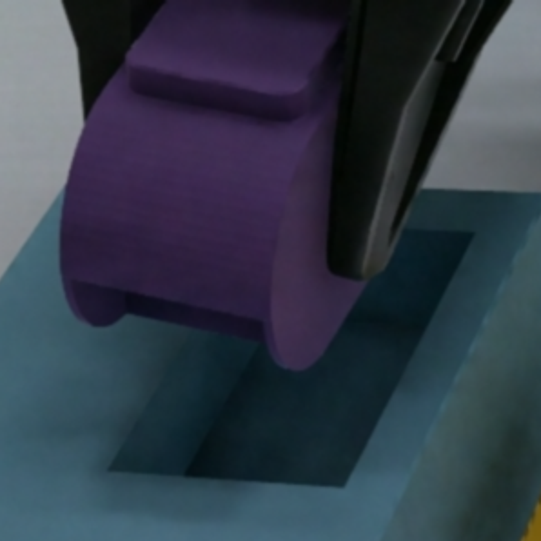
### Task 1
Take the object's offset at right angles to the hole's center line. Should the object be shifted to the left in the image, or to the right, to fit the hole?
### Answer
It should be shifted to the right.
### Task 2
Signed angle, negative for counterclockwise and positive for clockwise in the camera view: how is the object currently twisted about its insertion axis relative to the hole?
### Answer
4°
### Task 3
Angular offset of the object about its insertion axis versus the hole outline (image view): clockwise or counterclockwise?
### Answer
clockwise
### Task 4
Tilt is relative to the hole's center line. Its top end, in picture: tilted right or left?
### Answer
right
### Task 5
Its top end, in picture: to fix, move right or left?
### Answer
left
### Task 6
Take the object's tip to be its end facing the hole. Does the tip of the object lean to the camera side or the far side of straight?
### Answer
It leans to the far side, by 7°.
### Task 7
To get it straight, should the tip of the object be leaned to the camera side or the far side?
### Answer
Lean it 7° to the camera side.
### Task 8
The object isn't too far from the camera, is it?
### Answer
Yes, it is.
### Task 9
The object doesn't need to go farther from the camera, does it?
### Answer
No, it doesn't.
